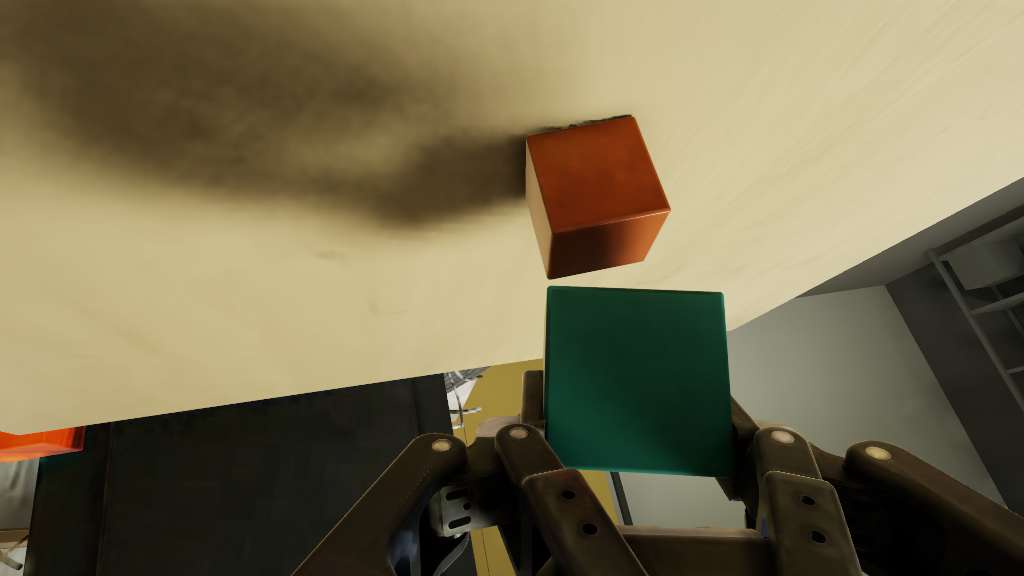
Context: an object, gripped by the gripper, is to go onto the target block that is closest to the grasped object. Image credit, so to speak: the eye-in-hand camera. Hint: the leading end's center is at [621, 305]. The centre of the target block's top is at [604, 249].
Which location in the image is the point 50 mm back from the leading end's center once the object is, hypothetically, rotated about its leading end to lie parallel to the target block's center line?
[669, 460]
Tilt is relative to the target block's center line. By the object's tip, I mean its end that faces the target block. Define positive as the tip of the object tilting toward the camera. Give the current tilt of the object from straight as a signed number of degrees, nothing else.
4
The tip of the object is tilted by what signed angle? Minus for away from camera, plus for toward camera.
+4°
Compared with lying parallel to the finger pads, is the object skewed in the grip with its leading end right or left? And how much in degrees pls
right, 2°
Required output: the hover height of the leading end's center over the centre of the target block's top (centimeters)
2.11 cm
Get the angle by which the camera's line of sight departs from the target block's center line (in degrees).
67°
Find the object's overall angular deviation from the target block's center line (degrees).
17°
